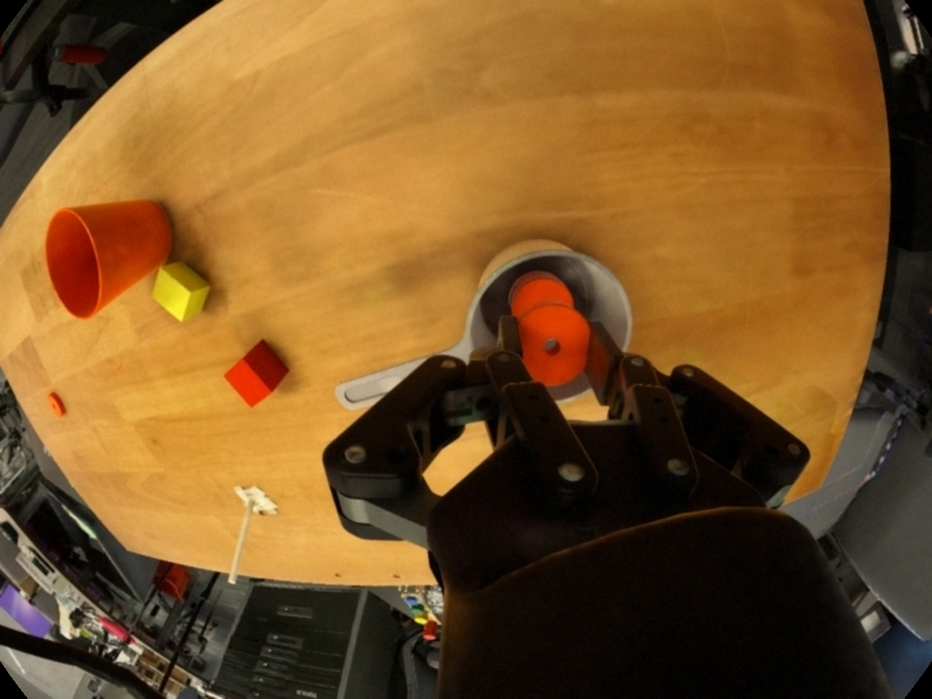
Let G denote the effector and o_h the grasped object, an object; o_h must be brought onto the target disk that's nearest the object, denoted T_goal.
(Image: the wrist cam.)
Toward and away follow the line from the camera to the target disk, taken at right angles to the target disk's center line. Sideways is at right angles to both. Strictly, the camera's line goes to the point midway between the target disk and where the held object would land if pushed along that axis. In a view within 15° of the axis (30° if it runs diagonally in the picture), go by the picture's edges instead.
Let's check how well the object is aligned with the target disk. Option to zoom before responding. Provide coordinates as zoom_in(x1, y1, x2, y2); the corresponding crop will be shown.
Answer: zoom_in(440, 240, 620, 420)
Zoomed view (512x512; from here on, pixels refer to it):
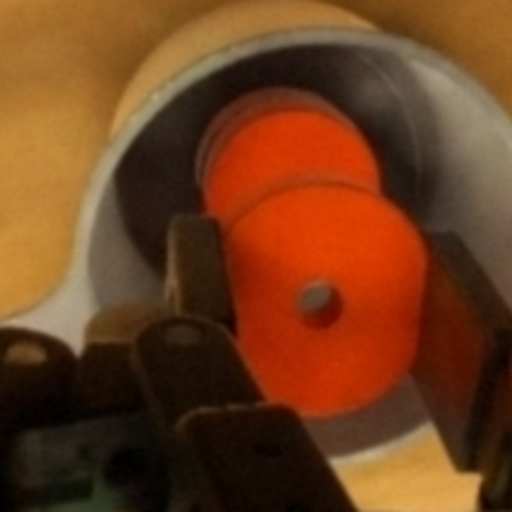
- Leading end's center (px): [310, 286]
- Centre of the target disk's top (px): [294, 195]
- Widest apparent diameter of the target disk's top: 178 px
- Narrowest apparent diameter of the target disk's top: 164 px
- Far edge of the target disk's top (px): [323, 271]
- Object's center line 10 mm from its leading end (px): [322, 303]
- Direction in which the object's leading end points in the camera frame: [0.02, -0.28, 0.96]
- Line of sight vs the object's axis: 18 deg
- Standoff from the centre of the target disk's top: 53.4 mm
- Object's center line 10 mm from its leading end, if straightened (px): [320, 315]
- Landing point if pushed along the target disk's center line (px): [268, 172]

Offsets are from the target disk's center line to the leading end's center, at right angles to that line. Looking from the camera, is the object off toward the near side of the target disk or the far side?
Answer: Near side

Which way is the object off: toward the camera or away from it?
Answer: Toward the camera, 6.9 mm.

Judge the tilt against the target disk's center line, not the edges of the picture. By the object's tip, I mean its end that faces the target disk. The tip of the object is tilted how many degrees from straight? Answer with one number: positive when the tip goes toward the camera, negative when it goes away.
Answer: -10°

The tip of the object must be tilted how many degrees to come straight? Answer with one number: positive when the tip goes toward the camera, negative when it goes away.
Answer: +10°

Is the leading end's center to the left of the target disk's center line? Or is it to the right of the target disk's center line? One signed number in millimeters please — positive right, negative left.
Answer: -3.3

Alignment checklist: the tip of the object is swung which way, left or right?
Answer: left

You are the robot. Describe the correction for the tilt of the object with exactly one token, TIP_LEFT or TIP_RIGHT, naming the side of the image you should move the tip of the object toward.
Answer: TIP_RIGHT
